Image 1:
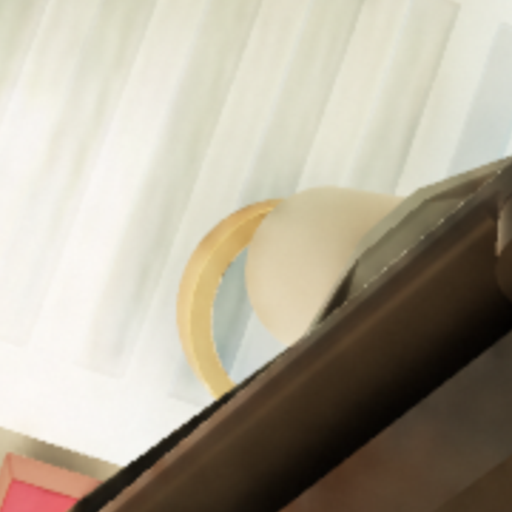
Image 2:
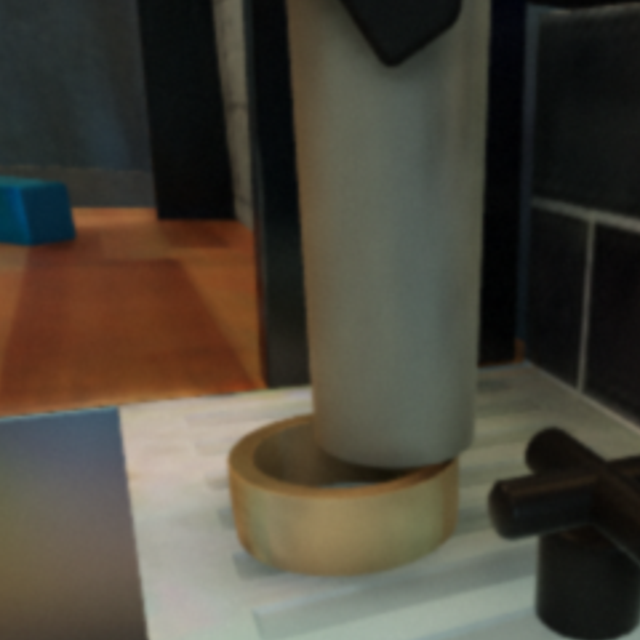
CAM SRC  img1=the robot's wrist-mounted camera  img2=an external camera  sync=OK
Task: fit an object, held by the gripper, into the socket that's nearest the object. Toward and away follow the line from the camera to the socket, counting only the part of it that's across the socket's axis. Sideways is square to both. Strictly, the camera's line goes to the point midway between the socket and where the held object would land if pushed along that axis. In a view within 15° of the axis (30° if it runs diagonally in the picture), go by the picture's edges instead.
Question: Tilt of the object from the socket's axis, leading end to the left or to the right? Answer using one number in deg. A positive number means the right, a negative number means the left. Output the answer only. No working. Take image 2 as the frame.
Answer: -1
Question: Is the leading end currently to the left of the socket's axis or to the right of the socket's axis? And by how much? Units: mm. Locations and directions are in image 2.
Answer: 9.1 mm right
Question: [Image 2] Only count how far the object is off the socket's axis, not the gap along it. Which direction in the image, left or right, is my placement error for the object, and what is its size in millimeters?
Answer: Right, 9.1 mm
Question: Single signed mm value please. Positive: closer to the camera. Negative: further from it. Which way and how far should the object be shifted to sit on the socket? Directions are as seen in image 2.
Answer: 2.1
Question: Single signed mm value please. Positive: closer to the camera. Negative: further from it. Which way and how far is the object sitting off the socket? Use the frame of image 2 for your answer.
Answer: -2.1
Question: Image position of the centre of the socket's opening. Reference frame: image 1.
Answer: (304, 319)
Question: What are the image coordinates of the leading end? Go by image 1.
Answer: (326, 270)
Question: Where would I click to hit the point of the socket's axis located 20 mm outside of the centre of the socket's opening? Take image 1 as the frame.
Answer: (333, 336)
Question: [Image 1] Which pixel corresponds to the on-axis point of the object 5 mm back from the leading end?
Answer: (335, 273)
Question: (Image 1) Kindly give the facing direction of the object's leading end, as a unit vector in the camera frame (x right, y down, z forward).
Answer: [-0.26, 0.03, 0.97]
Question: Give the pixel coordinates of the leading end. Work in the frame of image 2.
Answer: (396, 435)
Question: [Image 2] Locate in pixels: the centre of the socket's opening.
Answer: (347, 448)
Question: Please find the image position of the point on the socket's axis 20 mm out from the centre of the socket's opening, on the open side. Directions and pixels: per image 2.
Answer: (340, 342)
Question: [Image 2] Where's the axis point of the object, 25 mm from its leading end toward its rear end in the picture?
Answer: (394, 303)
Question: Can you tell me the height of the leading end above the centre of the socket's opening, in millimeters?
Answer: 1.4
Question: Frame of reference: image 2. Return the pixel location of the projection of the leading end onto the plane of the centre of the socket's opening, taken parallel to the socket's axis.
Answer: (396, 442)
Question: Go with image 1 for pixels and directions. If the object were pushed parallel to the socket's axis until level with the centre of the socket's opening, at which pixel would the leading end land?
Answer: (324, 269)
